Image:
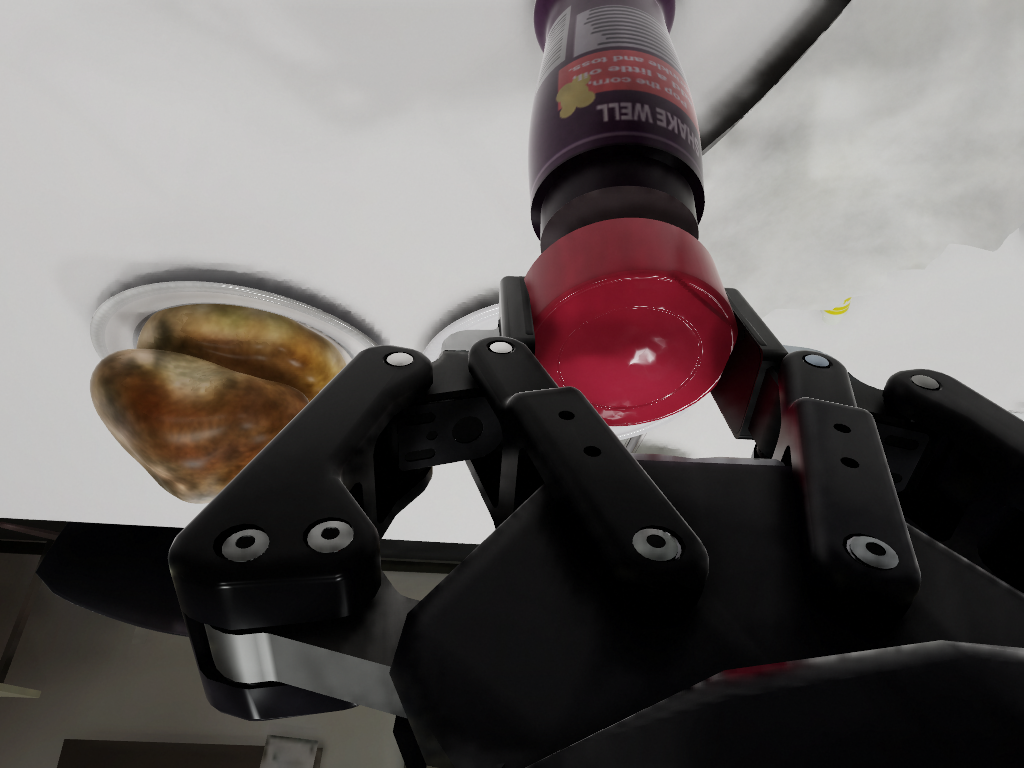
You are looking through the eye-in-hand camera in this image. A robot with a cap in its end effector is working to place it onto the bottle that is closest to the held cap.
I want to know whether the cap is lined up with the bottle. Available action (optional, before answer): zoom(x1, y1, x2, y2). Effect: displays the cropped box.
zoom(490, 60, 840, 410)
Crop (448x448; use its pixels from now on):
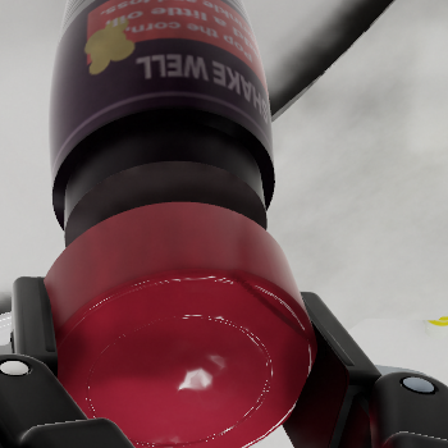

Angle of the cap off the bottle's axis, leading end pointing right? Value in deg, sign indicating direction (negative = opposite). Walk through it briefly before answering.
Leading end at (163, 310)
20 mm back along its center line: (177, 382)
If it were straight, that would be at (168, 397)
The difference has a component of 9.7 px right
At about 5.6 px/mm, that's 9.7 / 5.6 = 1.7 mm
Its back end leans asin(1.7 / 20) = 5° that way, so its leading end points left
=> -5

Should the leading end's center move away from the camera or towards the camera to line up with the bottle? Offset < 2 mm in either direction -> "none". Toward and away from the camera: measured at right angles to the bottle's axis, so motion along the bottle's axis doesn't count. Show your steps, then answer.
Leading end at (163, 310), bottle at (164, 237)
Gap along the axis ≈ 21.2 mm
Pushed straight on, it lands at (158, 228)
Its miss has a component of 9.3 px towards the camera
Scale that way ≈ 3.27 px/mm
Offset = 9.3 / 3.27 = 2.8 mm
=> away

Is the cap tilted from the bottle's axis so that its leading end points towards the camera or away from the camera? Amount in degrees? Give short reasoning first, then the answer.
If it were straight, the cap would be seen about 53° from end-on
It's seen about 41° from end-on
Its back end leans 53 - 41 = 12° towards the camera, so its leading end points away from the camera
=> away, 12°
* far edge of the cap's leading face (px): (170, 397)
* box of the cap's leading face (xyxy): [36, 200, 292, 399]
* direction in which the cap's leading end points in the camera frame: [-0.02, -0.73, 0.68]
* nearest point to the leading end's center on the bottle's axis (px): (169, 318)
